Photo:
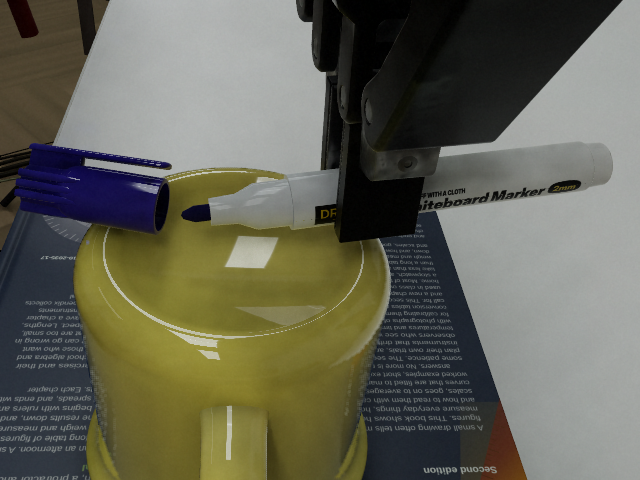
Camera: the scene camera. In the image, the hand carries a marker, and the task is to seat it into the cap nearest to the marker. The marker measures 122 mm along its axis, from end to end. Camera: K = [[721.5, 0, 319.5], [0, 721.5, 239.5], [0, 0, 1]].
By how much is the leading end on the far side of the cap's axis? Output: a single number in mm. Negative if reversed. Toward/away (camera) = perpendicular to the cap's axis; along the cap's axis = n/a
-8.4

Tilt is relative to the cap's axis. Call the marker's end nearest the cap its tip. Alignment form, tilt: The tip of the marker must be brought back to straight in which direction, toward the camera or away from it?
The tip must be brought back 13° away from the camera.

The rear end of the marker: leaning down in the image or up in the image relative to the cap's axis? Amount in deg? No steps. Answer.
up, 17°

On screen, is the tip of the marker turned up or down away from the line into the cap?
down
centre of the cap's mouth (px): x=162, y=207
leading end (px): x=180, y=215
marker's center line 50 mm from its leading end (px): x=365, y=192
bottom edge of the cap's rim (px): x=158, y=231
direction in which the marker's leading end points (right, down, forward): [-0.97, 0.13, -0.19]
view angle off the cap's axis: 76°
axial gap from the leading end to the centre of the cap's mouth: 7.2 mm
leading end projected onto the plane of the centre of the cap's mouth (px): x=153, y=210
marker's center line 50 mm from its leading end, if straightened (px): x=370, y=248
